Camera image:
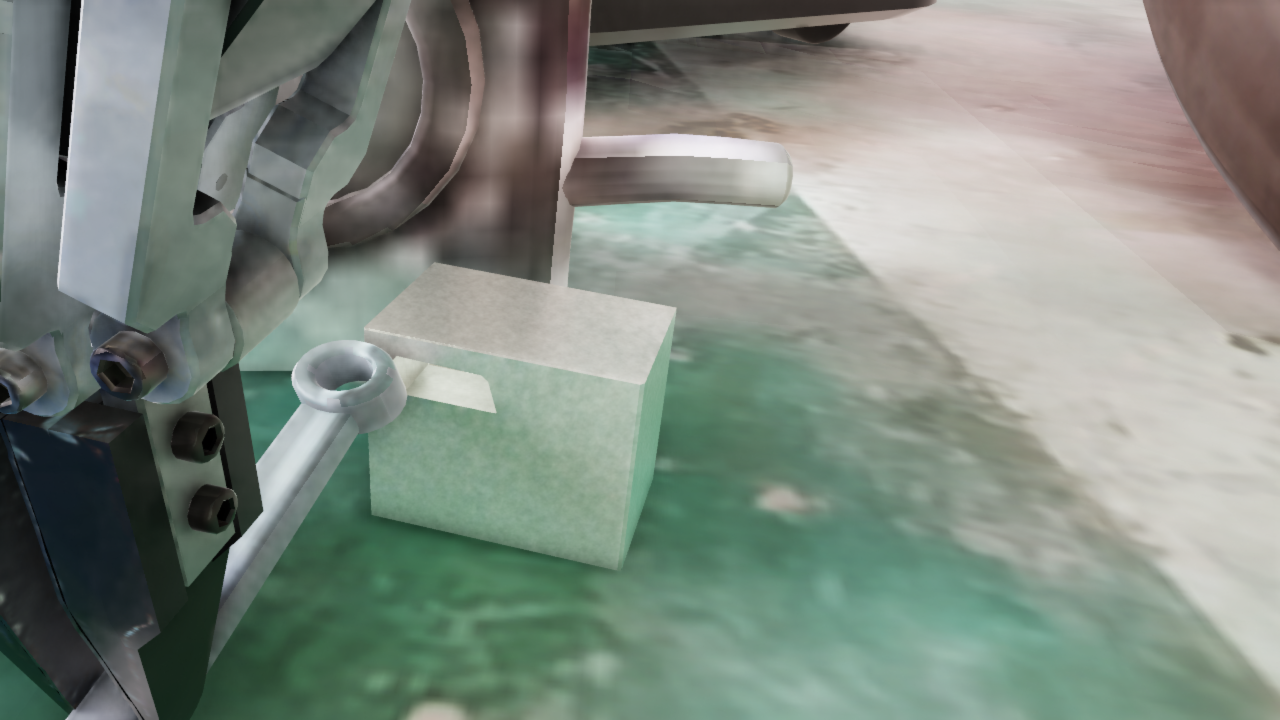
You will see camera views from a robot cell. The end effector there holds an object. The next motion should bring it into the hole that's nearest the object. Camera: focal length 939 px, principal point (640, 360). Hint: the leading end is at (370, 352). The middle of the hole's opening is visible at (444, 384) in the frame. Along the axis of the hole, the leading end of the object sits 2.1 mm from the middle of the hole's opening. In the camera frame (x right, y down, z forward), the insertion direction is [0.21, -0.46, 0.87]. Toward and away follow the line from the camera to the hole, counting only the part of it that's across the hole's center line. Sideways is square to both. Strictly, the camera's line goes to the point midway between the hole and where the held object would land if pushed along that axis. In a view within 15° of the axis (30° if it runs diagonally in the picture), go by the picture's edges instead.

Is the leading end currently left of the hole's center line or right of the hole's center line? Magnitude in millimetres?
Left, 14.7 mm
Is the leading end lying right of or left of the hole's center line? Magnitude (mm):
Left, 14.7 mm
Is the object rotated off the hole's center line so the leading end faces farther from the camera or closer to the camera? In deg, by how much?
Closer, 10°
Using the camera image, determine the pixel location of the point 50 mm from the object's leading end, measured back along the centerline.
(226, 556)
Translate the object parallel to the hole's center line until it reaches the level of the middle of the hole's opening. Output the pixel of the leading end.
(375, 347)
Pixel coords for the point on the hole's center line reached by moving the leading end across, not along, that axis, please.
(440, 389)
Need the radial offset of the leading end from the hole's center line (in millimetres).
15.3 mm
